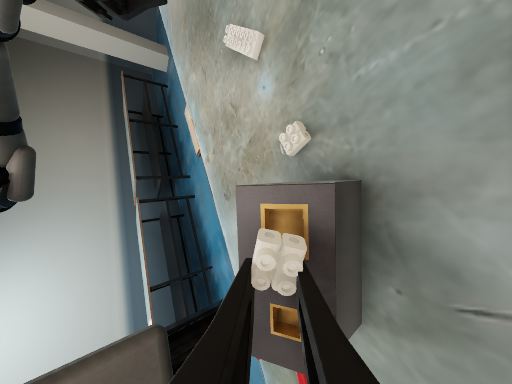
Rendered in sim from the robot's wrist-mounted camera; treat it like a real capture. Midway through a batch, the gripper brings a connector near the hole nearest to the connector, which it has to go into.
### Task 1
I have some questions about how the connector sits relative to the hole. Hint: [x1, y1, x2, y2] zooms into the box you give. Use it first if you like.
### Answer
[200, 190, 330, 320]
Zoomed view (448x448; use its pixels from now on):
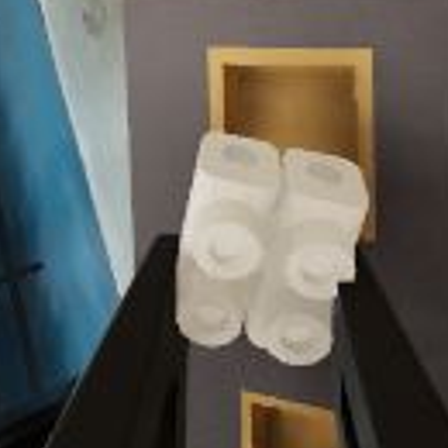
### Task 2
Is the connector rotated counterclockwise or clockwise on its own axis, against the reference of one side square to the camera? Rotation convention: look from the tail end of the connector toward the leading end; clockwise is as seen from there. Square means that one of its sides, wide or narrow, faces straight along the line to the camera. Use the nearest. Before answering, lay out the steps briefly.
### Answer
Across its leading end, its midline runs from (189, 201) to (333, 232)
Square to the camera, that would run from (188, 216) to (335, 218)
So it's rolled about 14° clockwise
Answer: clockwise
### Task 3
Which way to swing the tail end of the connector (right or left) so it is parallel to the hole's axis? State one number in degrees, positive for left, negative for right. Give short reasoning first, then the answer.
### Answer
Leading end at (261, 217)
10 mm back along its center line: (262, 269)
If it were straight, that would be at (240, 248)
The difference has a component of 20.7 px right
At about 7.93 px/mm, that's 20.7 / 7.93 = 2.6 mm
Its tail end leans asin(2.6 / 10) = 15° that way, so its leading end points left
Answer: 15
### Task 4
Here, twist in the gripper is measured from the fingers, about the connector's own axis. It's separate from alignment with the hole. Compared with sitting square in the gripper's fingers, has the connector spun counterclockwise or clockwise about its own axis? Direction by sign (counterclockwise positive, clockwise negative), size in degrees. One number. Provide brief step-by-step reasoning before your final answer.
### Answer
Across its leading end, its midline runs from (189, 201) to (333, 232)
Square in the fingers, that would run from (188, 217) to (335, 216)
So it's rolled about 15° clockwise
Answer: -15
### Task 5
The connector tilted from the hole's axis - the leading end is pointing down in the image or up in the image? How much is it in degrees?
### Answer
14° up
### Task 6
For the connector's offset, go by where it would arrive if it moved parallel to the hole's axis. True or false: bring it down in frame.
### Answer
False
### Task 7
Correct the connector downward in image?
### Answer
No
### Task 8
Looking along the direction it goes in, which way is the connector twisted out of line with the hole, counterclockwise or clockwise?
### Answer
It's twisted 16° clockwise out of line.
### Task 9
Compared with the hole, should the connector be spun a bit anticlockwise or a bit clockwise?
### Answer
anticlockwise
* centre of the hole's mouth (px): (288, 140)
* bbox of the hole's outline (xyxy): [222, 63, 358, 221]
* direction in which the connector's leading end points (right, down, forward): [0.09, -0.31, 0.94]
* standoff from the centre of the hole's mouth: 16.2 mm
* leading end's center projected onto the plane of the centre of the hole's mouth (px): (286, 178)
